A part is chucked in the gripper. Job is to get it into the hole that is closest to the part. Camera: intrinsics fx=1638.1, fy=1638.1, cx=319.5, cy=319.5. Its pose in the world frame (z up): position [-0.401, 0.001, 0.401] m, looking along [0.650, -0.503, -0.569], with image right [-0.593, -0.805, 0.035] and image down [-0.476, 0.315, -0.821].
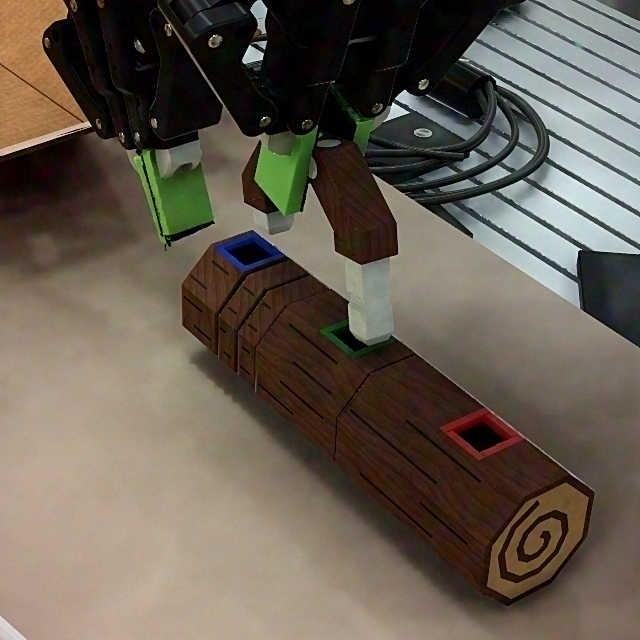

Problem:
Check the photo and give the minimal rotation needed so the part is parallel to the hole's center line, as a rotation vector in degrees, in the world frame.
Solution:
[-2, -13, 0]
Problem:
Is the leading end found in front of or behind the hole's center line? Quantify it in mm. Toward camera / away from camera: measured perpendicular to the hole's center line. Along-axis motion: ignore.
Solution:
in front, 7.6 mm
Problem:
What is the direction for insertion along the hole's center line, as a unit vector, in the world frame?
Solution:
[0.00, 0.00, -1.00]
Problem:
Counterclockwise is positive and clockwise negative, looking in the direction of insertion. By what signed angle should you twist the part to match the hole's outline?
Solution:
+6°
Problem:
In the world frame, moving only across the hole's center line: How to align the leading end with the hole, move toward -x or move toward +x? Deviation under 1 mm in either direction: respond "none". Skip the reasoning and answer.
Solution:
+x
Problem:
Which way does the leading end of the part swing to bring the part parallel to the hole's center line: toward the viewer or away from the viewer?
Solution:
away
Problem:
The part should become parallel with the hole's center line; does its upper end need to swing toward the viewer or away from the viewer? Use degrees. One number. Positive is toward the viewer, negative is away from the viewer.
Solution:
11
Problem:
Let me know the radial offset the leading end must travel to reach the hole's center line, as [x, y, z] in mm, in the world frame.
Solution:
[9.2, -0.9, 0.0]
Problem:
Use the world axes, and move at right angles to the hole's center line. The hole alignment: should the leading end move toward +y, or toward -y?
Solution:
-y
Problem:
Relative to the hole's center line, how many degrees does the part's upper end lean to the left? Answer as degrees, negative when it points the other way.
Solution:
7
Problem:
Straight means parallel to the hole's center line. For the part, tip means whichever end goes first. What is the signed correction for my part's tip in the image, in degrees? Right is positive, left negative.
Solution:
-7°
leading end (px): (372, 339)
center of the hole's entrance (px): (358, 335)
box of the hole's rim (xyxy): [331, 320, 385, 350]
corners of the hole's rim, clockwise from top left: (331, 332), (361, 320), (385, 338), (354, 350)
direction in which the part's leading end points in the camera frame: [0.07, 0.92, 0.40]
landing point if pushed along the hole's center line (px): (371, 347)
